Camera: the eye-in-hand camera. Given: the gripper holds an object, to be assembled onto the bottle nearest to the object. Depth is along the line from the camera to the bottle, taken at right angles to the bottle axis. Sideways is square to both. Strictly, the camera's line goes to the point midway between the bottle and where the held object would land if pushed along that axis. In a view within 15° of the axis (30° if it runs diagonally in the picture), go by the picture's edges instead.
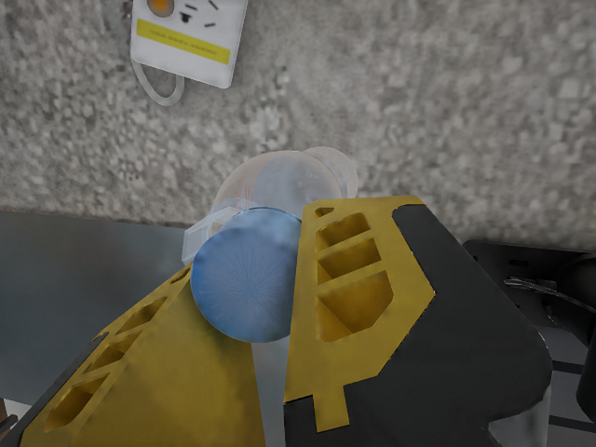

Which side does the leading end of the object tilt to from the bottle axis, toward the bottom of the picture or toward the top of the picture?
Up

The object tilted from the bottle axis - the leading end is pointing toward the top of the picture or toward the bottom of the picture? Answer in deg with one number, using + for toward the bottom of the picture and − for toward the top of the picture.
-5

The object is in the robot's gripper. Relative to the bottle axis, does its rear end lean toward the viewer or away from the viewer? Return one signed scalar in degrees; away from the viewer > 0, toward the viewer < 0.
-1

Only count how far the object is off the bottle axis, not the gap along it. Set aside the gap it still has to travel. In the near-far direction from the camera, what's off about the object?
It's too near the camera.

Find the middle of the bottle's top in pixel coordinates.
(217, 256)

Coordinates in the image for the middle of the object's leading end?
(268, 259)

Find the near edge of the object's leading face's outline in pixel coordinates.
(309, 226)

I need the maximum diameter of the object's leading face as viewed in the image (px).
110 px

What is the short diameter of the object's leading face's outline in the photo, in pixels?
98 px

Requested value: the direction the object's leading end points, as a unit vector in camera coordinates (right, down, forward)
[0.16, -0.29, 0.94]

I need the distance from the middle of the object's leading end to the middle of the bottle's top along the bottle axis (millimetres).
4.1 mm

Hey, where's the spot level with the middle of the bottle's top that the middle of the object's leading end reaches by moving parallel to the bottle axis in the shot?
(272, 254)

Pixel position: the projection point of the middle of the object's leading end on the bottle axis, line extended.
(211, 261)
